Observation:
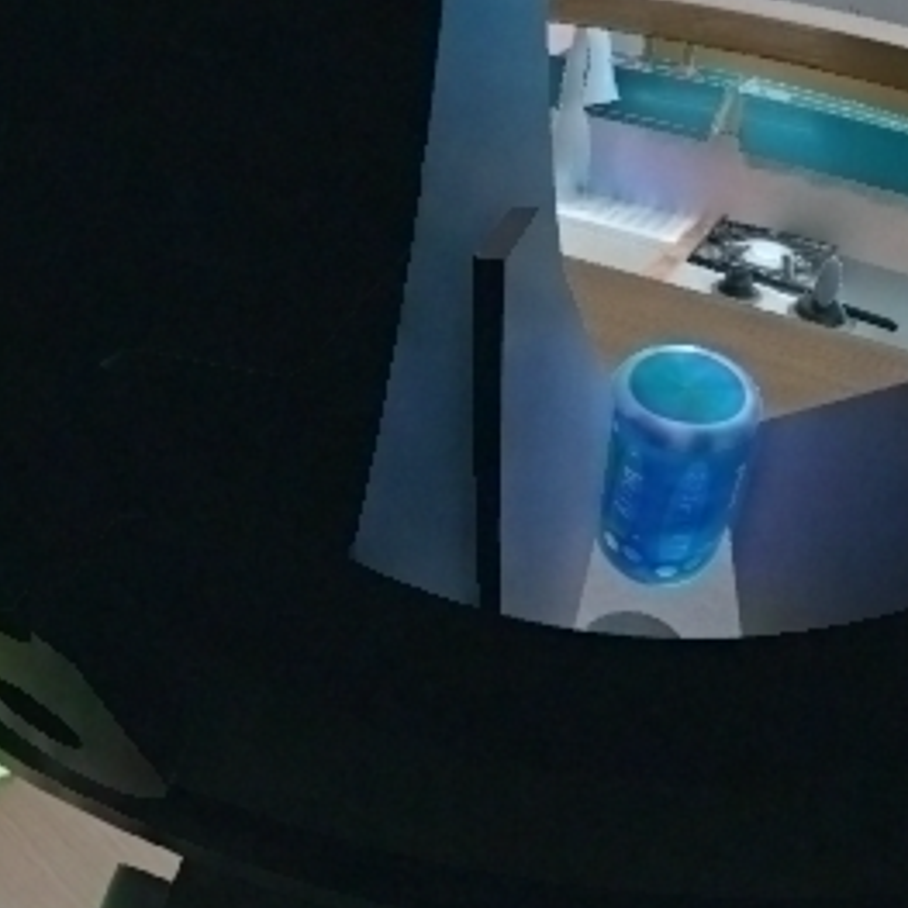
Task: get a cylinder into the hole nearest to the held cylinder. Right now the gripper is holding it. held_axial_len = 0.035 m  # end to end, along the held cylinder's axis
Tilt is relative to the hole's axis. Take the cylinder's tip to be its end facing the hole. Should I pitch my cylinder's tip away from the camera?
No.
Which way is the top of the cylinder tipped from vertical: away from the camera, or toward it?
toward
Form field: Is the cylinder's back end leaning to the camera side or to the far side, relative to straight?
The back end leans 7° to the camera side.
